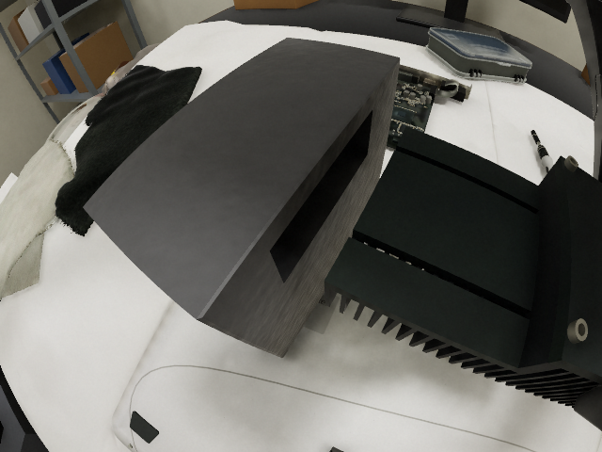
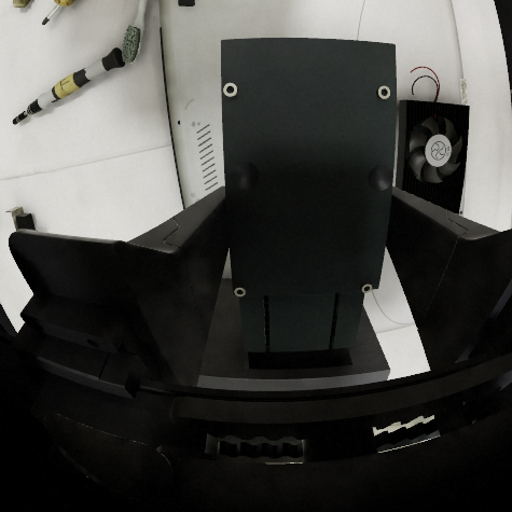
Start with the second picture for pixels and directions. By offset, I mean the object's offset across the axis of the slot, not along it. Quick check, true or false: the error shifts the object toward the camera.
False
